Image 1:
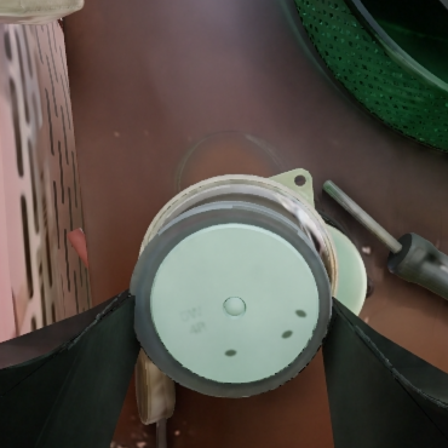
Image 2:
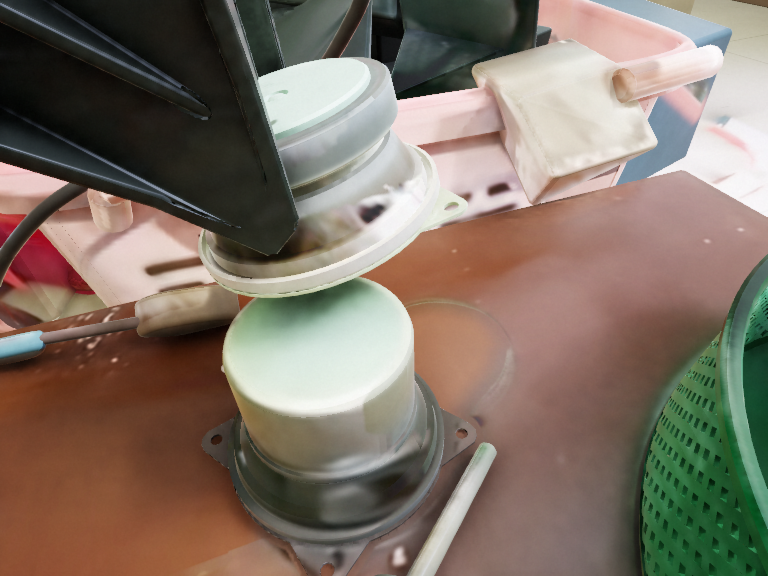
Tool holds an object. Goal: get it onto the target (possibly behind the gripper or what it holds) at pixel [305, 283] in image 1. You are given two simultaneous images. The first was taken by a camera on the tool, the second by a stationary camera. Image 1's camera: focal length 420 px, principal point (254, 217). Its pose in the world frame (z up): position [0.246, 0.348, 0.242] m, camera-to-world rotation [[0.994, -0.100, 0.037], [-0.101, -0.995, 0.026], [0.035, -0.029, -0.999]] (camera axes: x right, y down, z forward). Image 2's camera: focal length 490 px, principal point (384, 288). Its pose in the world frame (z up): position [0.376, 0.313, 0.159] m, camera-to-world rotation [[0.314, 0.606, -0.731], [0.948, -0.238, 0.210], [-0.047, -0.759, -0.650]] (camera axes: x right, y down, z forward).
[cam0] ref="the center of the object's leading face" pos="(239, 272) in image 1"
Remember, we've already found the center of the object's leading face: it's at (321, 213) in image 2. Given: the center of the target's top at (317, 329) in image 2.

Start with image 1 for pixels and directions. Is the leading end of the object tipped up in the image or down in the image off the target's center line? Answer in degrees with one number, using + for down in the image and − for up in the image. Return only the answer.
-12
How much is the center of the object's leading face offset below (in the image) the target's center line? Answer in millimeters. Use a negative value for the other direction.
-7.3
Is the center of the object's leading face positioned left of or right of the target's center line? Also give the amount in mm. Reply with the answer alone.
29.0 mm left
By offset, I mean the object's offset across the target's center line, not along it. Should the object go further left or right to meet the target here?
right
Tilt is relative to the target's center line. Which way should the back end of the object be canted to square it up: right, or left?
It should be canted right.
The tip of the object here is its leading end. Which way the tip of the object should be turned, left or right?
It should be turned to the left.
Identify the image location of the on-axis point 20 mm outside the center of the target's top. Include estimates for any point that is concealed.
(313, 290)
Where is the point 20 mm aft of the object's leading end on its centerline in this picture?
(236, 290)
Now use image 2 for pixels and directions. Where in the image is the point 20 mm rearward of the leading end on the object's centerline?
(297, 156)
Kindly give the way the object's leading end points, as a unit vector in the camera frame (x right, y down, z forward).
[0.26, 0.73, 0.63]
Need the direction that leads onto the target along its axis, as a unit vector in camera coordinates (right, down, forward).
[0.05, 0.76, 0.65]
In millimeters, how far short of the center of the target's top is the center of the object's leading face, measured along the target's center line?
20.7 mm
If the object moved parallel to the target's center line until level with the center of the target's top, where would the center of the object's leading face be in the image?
(328, 266)
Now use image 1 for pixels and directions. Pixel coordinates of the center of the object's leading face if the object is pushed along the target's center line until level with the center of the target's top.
(239, 267)
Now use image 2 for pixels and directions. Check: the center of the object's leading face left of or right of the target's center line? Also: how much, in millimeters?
6.8 mm right
